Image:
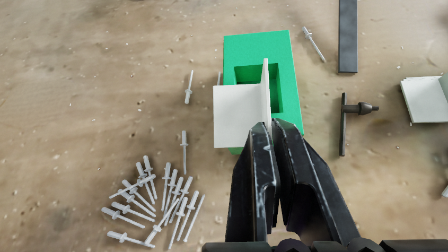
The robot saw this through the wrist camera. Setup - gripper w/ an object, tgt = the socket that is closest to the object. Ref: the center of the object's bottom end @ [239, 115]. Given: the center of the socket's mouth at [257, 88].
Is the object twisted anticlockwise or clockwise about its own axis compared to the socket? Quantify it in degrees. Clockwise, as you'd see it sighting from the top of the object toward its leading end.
clockwise, 0.2°
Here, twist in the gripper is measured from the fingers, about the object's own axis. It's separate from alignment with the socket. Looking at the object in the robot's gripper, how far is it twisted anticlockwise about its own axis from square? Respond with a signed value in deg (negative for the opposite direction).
0.7
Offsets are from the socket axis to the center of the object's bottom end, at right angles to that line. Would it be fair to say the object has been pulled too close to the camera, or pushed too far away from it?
pulled
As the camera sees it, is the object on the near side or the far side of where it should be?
the near side
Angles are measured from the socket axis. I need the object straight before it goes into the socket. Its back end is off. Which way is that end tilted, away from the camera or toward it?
Toward the camera.
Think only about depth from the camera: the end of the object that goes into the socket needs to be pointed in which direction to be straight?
Toward the camera
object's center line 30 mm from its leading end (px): [235, 102]
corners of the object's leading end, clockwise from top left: [213, 86], [263, 84], [266, 146], [214, 148]
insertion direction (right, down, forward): [0.09, 0.34, 0.94]
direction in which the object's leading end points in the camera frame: [0.03, 0.13, 0.99]
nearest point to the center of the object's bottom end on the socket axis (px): [256, 82]
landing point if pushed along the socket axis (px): [240, 120]
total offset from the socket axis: 28 mm
